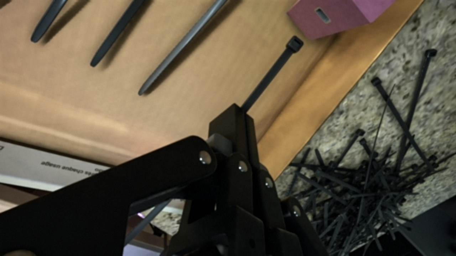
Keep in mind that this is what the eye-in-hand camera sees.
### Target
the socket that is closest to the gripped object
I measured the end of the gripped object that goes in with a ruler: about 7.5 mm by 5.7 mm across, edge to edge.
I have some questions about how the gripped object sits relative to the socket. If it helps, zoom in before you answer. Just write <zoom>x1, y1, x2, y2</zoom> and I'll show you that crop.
<zoom>250, 0, 380, 130</zoom>
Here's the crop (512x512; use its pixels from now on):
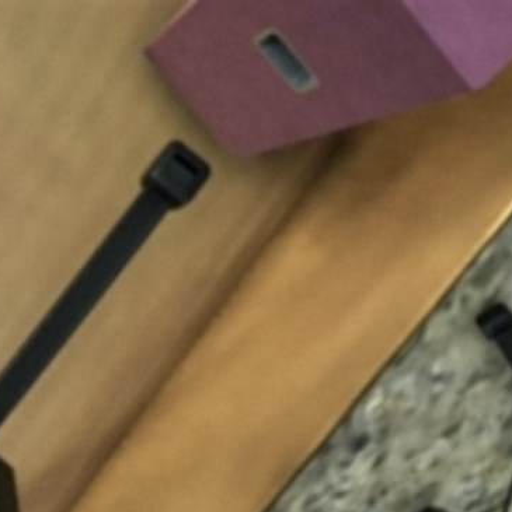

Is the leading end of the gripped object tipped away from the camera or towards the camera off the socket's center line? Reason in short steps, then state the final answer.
If it were straight, the gripped object would be seen about 76° from end-on
It's seen about 72° from end-on
Its rear end leans 76 - 72 = 4° towards the camera, so its leading end points away from the camera
Answer: away

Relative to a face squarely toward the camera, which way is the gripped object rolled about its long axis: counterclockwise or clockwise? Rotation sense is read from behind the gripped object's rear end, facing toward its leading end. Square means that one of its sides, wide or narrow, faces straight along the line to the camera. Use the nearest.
clockwise

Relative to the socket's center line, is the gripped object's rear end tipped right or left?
right

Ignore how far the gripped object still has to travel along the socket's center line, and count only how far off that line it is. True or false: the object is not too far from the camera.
True

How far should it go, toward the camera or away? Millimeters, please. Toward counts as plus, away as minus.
-1.6 mm
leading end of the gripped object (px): [191, 155]
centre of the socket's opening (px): [285, 61]
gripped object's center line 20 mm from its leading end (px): [92, 270]
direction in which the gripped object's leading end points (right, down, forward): [0.64, -0.75, -0.16]
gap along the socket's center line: 16.8 mm
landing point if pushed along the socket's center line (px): [289, 57]
